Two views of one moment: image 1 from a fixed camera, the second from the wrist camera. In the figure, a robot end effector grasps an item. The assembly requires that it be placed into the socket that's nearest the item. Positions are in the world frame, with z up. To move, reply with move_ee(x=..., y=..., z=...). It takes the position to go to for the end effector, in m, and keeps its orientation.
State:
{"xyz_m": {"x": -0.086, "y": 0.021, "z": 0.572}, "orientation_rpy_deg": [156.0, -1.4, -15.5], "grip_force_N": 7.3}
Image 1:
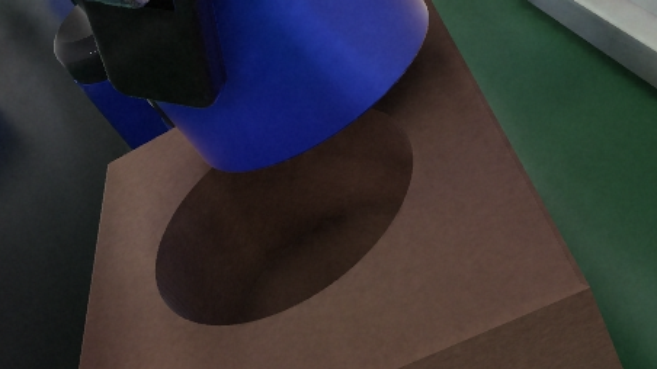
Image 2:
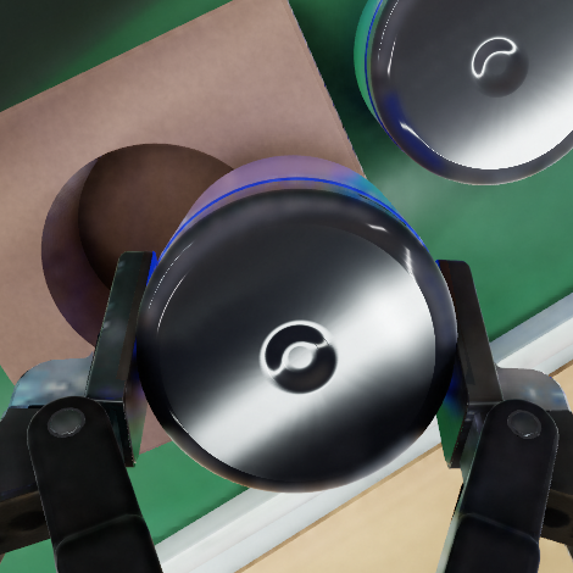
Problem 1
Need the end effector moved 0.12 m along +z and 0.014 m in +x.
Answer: move_ee(x=-0.072, y=0.021, z=0.692)
